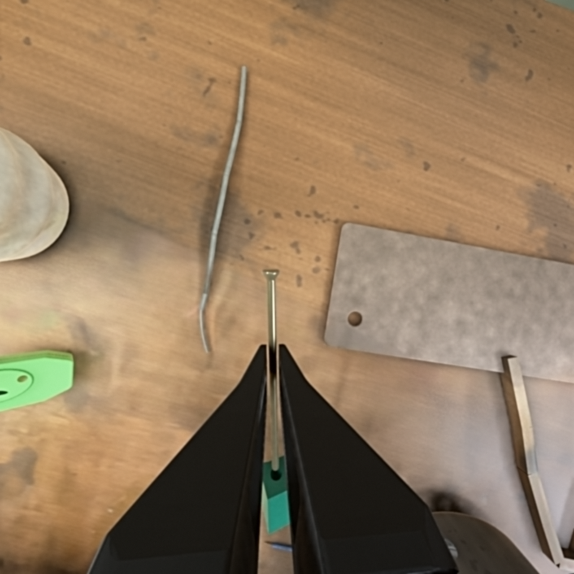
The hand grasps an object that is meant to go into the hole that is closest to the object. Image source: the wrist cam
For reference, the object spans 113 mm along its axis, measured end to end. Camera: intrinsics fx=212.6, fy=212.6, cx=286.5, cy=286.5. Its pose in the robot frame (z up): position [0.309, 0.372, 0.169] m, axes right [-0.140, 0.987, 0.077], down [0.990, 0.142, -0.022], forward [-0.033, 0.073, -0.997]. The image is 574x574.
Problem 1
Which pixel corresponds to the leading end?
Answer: (275, 467)

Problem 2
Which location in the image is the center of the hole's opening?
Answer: (276, 473)

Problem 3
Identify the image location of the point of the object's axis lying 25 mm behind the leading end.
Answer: (274, 431)

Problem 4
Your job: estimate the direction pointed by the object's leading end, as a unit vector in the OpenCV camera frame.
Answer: [0.01, 0.97, 0.23]

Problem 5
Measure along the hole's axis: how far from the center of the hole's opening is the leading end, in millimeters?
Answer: 7.7 mm

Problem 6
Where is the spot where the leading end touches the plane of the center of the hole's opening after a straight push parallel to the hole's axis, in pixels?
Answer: (275, 477)

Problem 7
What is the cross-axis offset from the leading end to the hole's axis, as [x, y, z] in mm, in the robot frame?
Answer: [-0.6, 0.3, -1.6]

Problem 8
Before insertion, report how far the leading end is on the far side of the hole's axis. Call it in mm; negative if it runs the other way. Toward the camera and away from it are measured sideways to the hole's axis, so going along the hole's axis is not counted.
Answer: -1.7

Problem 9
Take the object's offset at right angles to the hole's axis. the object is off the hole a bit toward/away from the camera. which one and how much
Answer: toward, 1.7 mm

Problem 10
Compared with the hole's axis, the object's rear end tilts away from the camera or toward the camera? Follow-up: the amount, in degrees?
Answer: 2° away

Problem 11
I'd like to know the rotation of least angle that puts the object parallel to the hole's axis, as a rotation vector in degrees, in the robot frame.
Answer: [0, 2, 0]
